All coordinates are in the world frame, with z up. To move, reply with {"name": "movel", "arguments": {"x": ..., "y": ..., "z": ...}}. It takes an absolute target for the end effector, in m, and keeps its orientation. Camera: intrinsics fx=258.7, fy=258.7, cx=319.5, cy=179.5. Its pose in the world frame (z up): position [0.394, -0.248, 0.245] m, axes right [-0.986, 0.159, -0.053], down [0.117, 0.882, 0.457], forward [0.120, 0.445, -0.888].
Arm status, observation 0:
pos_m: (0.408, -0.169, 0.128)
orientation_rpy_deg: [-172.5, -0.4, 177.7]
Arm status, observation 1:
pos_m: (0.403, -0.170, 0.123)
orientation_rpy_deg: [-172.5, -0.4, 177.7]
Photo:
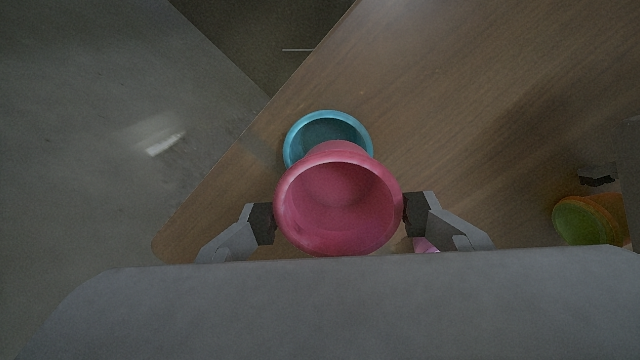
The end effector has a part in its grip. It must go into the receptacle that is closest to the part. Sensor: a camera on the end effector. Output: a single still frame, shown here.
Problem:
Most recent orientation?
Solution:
[-172.5, -0.4, 177.7]

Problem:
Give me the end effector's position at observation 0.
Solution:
(0.408, -0.169, 0.128)

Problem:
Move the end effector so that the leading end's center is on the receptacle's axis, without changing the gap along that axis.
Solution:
{"name": "movel", "arguments": {"x": 0.411, "y": -0.170, "z": 0.123}}

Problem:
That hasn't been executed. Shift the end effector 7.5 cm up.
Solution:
{"name": "movel", "arguments": {"x": 0.403, "y": -0.170, "z": 0.198}}
